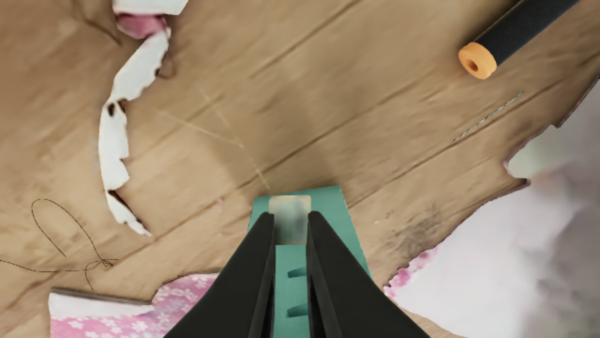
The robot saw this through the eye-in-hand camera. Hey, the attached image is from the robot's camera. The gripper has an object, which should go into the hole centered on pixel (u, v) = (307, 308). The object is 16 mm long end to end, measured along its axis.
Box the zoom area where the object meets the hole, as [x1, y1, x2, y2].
[190, 128, 400, 338]
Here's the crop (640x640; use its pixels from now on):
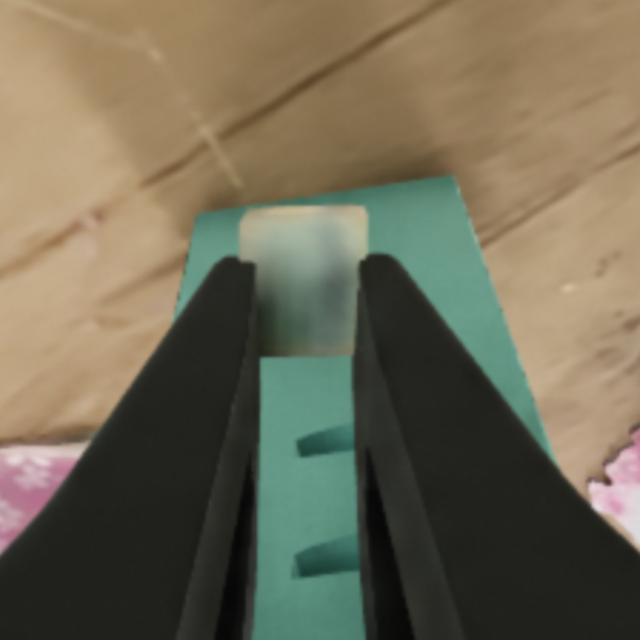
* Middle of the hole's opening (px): (355, 551)
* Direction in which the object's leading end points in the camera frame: [-0.02, 0.84, 0.55]
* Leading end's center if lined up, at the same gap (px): (303, 288)
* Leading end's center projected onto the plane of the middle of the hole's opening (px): (360, 630)

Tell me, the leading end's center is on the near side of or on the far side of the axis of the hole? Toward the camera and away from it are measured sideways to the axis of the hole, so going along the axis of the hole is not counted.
Near side

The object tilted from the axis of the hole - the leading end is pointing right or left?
Left

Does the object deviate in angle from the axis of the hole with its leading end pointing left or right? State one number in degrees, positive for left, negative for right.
+8.2

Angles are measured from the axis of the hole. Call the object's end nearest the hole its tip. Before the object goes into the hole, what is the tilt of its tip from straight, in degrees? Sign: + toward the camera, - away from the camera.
-11.5°

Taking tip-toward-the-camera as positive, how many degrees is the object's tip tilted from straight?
-11.5 degrees
